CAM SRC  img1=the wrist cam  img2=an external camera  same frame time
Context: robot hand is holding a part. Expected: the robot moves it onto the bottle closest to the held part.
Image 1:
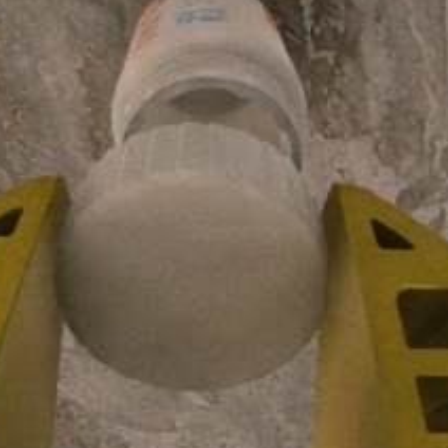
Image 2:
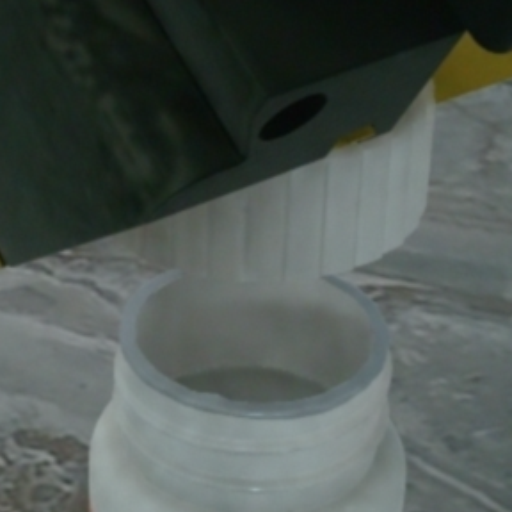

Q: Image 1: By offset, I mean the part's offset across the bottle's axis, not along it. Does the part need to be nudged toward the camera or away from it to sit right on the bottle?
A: Toward it
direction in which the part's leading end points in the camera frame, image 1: [0.14, -0.46, 0.88]
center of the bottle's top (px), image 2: (253, 328)
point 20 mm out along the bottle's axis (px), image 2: (260, 196)
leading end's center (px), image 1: (194, 239)
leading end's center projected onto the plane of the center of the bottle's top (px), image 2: (245, 342)
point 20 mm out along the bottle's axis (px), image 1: (212, 218)
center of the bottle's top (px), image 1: (210, 164)
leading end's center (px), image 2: (253, 186)
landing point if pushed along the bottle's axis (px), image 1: (195, 173)
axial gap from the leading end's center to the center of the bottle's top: 23 mm

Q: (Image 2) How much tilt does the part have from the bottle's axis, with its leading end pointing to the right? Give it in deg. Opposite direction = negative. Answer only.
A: 0
